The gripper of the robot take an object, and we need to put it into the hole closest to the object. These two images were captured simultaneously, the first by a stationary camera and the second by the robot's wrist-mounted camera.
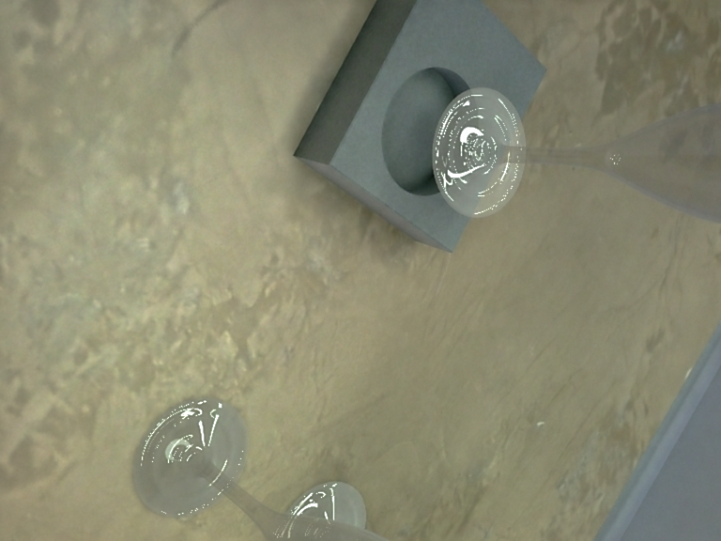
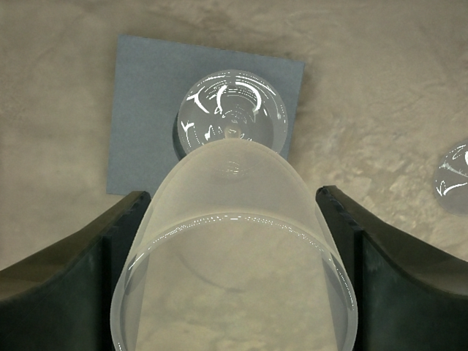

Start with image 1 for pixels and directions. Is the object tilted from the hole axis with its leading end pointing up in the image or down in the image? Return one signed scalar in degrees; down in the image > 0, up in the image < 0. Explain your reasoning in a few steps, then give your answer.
Leading end at [477, 153]
50 mm back along its center line: [549, 155]
If it were straight, that would be at [546, 167]
The difference has a component of 12.6 px up in the image
At about 2.01 px/mm, that's 12.6 / 2.01 = 6.3 mm
Its tail end leans asin(6.3 / 50) = 7° that way, so its leading end points down in the image
Final answer: 7
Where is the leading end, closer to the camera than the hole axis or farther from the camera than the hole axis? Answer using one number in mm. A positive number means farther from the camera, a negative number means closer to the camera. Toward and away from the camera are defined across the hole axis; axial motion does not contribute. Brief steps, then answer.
Image 1: leading end at [477, 153], hole at [431, 132]
Image 2: leading end at [232, 125], hole at [223, 136]
Let g be the gap along the axis, d the offset away from image 1's camera, and s the offset downward in image 1
s ≈ 6.0 mm
In image 1 it looks 26.8 mm out along the axis: 0.67 g + 0.74 d - 0.01 s = 26.8
In image 2 it looks -3.7 mm out along the axis: 0.23 g - 0.95 d + 0.22 s = -3.7
Solving: g = 27.0 mm, d = 11.8 mm
Final answer: 11.8
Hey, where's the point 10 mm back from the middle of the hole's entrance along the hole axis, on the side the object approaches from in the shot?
[443, 134]
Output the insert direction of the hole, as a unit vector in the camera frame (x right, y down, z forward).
[-0.60, -0.24, 0.76]
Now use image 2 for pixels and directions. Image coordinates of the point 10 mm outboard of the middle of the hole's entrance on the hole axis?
[225, 139]
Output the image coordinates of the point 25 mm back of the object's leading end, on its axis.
[232, 134]
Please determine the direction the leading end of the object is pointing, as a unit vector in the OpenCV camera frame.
[0.00, -0.31, 0.95]
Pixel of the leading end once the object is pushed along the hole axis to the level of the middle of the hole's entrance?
[228, 118]
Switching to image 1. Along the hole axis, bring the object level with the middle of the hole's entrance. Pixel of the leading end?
[444, 146]
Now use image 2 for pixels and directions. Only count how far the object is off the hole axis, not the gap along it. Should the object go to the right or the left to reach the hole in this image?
The left
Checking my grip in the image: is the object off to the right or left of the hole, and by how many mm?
Right, 3.3 mm
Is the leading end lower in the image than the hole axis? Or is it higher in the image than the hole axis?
higher
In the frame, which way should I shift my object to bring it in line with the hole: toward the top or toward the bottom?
bottom
